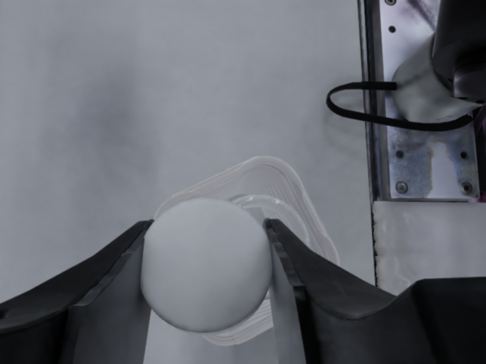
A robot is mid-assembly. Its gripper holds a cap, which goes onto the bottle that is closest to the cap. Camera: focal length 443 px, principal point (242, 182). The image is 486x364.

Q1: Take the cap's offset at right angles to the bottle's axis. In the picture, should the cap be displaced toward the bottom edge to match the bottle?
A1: No

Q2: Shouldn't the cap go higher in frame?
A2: Yes

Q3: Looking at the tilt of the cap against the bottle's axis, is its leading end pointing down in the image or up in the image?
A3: Down

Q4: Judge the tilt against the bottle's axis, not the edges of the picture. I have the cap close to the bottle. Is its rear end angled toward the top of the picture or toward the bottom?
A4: Top

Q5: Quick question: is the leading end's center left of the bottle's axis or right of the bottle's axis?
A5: Left

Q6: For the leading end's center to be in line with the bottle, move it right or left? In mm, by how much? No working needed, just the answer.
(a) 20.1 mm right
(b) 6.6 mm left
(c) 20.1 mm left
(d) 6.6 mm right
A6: a

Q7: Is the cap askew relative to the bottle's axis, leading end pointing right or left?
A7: Right

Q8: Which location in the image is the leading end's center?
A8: (207, 268)

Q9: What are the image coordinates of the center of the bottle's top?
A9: (263, 245)

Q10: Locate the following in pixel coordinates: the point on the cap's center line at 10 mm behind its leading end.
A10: (205, 262)

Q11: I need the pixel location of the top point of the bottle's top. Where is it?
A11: (262, 197)

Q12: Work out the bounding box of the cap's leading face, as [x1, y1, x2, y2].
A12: [143, 207, 271, 335]

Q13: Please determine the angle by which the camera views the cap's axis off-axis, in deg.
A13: 11 degrees

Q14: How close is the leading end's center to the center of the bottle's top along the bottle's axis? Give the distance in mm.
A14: Hard to tell from nearly end-on: probably 9 to 26 mm. A look from the side would help.

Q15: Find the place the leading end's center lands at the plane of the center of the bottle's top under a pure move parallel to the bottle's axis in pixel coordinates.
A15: (207, 266)
